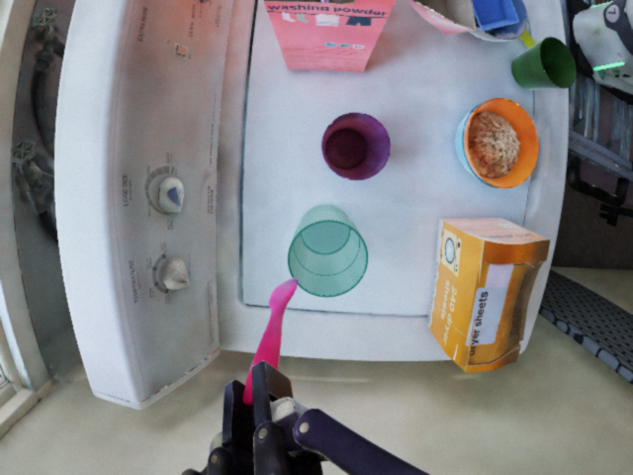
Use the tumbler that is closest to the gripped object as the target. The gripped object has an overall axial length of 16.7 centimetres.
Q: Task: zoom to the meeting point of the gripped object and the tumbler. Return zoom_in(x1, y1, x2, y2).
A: zoom_in(160, 120, 410, 370)
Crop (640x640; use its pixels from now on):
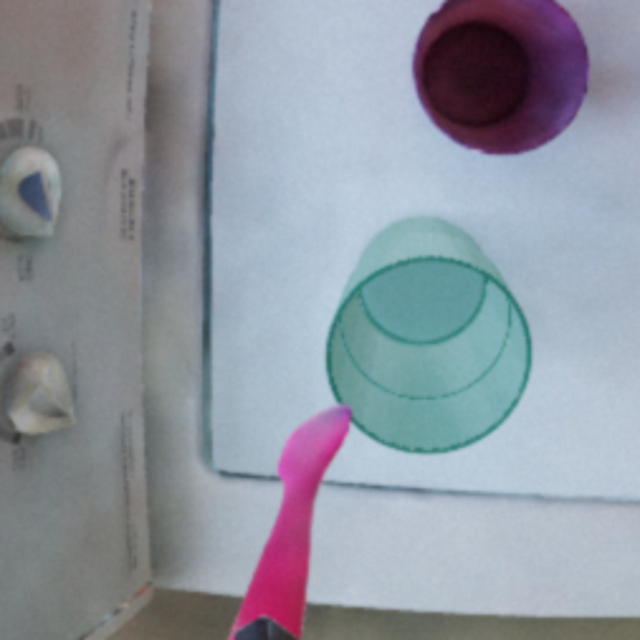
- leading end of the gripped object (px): (321, 414)
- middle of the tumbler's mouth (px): (428, 358)
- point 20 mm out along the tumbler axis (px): (430, 375)
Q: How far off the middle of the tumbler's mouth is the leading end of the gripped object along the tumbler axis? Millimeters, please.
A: Unclear from this far: about 0 to 20 mm. A closer look would help.
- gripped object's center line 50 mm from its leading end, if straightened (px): (305, 470)
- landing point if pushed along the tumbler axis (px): (324, 403)
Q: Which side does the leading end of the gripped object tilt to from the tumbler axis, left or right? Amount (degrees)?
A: 0°
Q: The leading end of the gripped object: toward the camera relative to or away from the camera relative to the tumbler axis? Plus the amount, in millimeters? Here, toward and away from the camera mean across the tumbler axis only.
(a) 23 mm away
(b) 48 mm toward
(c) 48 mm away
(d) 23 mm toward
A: a
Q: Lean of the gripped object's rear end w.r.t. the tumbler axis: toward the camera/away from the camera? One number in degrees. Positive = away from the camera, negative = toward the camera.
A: 0
